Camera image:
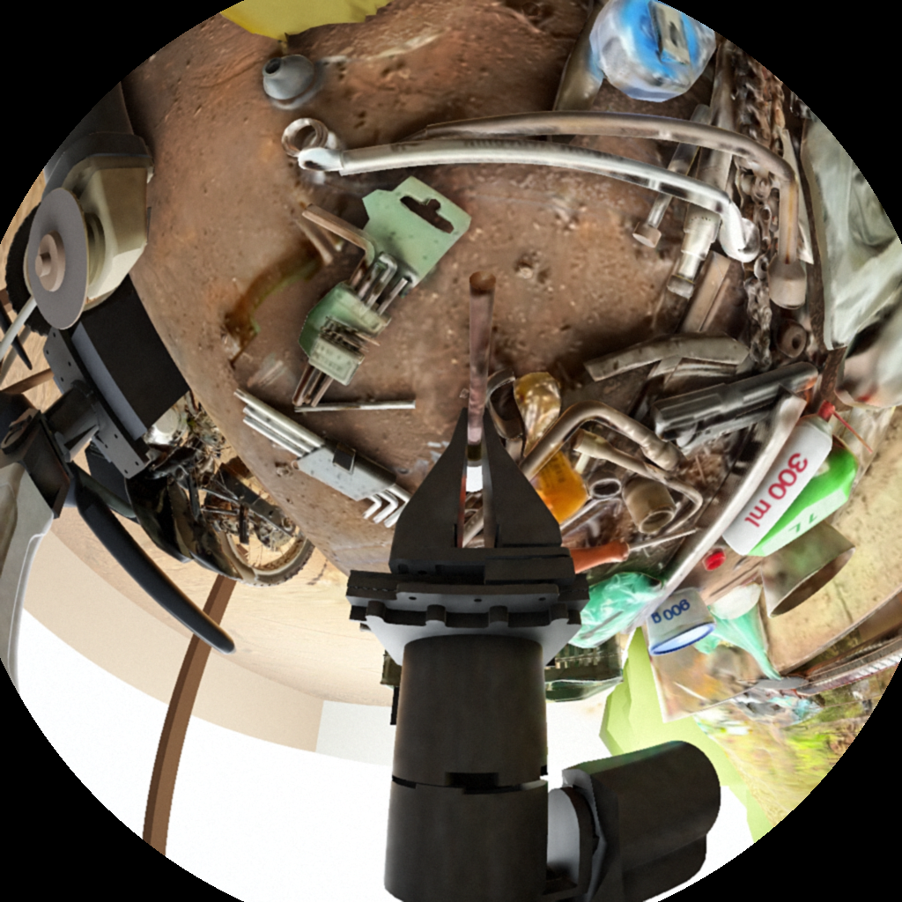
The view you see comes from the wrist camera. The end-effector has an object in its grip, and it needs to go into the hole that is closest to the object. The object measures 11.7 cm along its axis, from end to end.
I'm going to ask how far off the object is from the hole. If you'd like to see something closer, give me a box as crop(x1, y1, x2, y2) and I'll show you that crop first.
crop(420, 390, 520, 490)
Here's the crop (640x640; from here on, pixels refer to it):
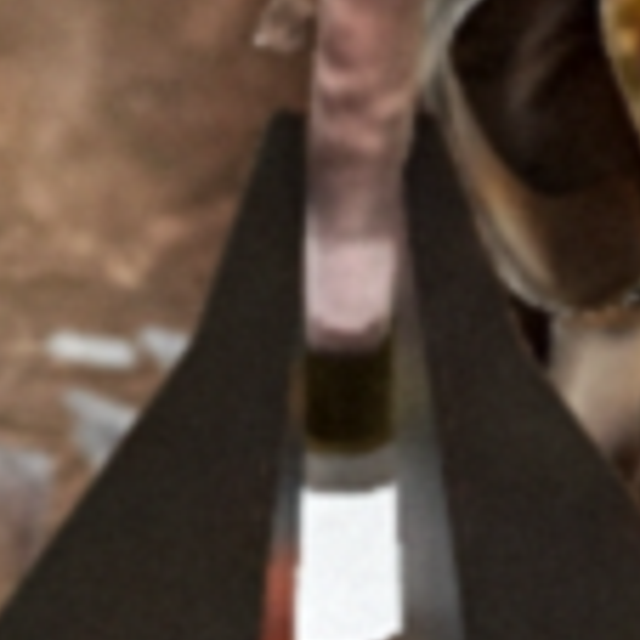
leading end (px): [344, 321]
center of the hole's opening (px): [340, 376]
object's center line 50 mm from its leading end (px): [361, 45]
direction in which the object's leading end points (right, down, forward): [0.04, 0.34, 0.94]
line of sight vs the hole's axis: 24.3°
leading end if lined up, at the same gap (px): [341, 369]
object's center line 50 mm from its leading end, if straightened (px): [358, 4]
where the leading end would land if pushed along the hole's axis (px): [344, 328]
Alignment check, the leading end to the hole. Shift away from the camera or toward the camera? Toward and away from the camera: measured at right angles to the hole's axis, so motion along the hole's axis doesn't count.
toward
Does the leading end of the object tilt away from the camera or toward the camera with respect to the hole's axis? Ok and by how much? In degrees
away, 3.8°
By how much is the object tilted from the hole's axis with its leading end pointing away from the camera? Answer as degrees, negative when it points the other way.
+3.8
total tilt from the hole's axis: 3.8°
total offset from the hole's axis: 0.5 cm
